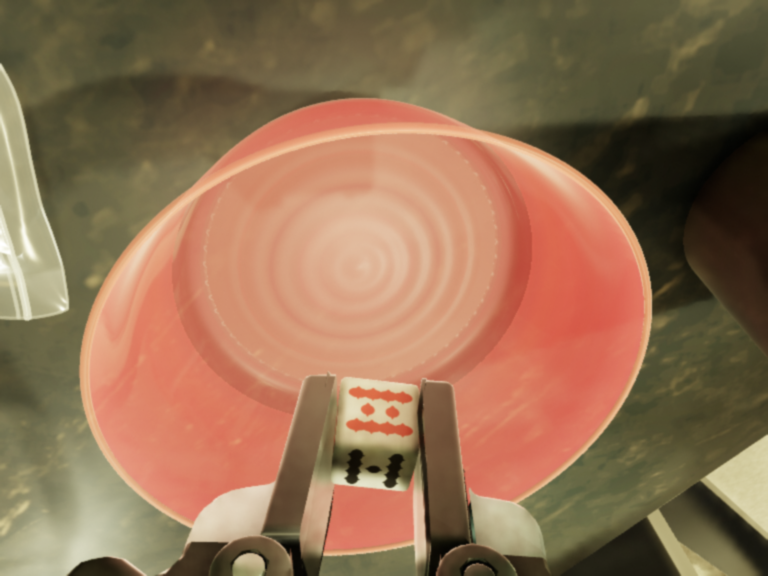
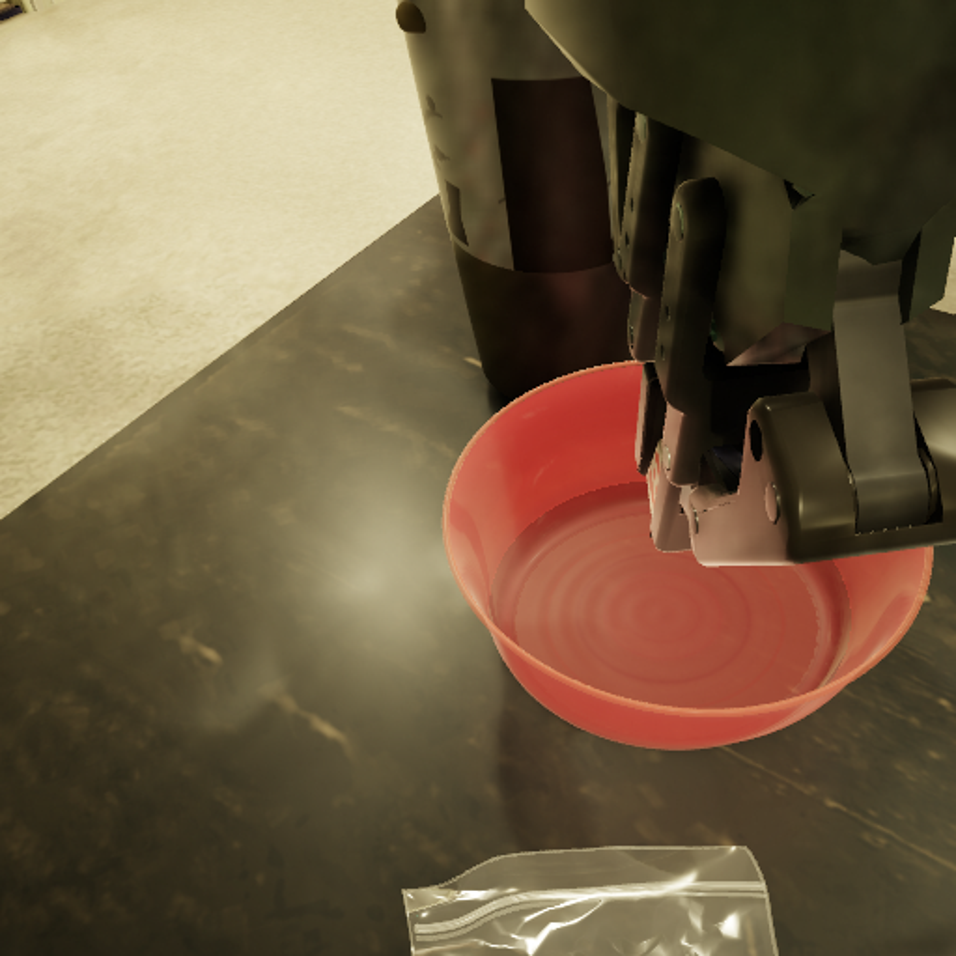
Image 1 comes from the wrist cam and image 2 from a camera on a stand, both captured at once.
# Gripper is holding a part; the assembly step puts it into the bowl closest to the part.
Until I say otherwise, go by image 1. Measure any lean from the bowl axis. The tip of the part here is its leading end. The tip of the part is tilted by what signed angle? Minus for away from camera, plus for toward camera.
+6°
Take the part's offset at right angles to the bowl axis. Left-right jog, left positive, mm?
-1.7 mm
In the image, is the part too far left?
Yes
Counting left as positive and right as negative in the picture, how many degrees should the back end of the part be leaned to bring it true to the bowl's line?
-13°
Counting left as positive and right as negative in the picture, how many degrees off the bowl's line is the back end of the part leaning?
13°
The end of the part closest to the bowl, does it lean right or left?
It leans right.
